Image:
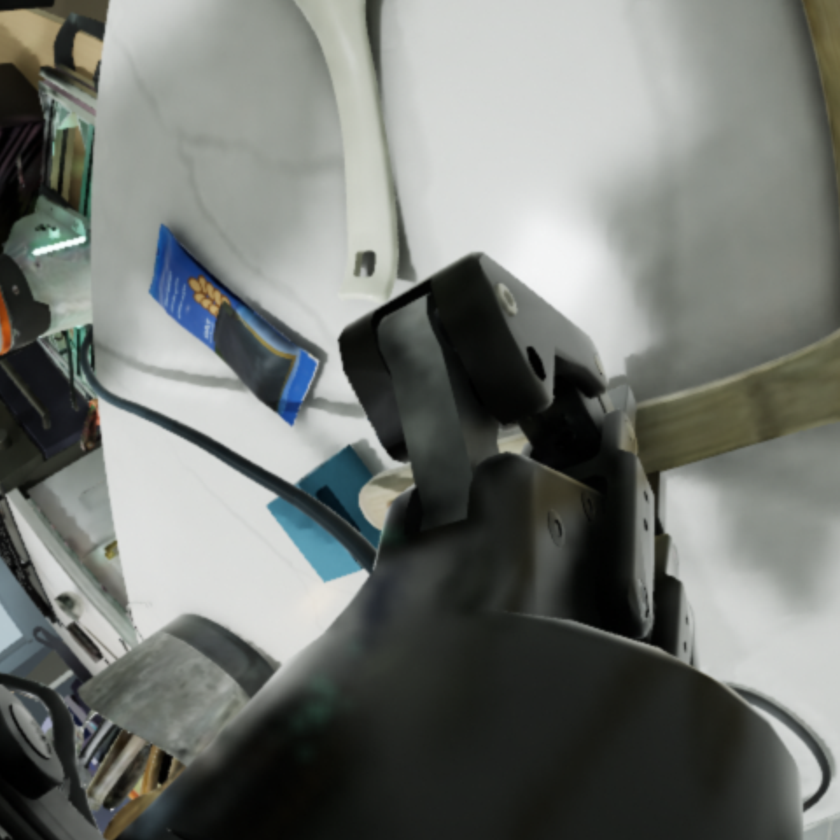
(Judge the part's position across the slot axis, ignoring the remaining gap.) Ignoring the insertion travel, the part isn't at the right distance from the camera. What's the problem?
It's too close to the camera.
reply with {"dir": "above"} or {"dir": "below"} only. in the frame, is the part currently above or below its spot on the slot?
{"dir": "below"}
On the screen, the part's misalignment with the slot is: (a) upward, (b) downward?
(b) downward
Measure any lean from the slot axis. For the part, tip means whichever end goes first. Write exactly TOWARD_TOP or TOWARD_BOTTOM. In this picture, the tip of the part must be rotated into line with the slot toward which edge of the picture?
TOWARD_BOTTOM
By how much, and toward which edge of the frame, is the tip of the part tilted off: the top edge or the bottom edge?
10° toward the top edge
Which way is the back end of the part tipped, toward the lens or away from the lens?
Away from the lens
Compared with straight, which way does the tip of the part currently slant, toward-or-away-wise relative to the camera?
Toward the camera
